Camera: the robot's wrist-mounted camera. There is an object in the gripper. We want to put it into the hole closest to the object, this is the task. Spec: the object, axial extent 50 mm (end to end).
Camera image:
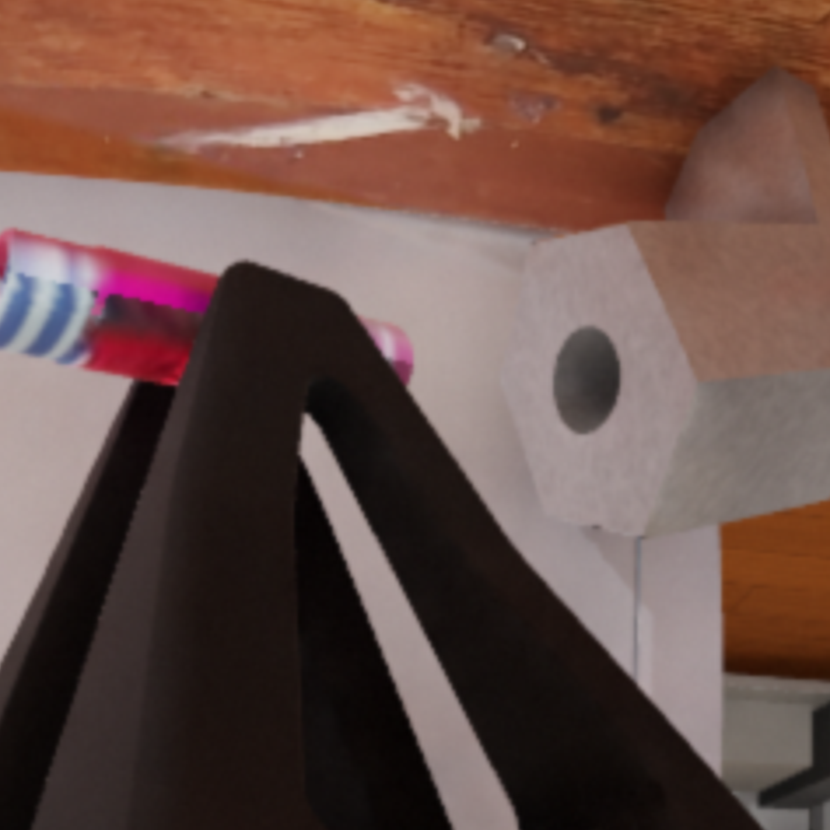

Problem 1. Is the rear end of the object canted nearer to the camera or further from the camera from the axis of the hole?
Nearer
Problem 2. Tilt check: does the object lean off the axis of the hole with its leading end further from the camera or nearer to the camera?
Further
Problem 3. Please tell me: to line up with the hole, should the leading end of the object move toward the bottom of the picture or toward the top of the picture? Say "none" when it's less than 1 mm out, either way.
Down
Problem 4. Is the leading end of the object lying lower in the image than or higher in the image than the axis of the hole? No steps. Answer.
Higher
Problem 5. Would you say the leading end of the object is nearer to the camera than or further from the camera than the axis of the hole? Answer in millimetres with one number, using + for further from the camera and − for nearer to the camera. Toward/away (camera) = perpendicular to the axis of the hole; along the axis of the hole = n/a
0.5
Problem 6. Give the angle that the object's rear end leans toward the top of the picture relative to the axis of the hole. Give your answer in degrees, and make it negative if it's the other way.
12
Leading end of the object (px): [379, 371]
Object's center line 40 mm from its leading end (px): [78, 304]
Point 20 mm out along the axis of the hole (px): [455, 391]
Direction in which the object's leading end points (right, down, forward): [0.82, 0.16, 0.55]
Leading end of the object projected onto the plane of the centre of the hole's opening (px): [580, 356]
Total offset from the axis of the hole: 3.3 mm
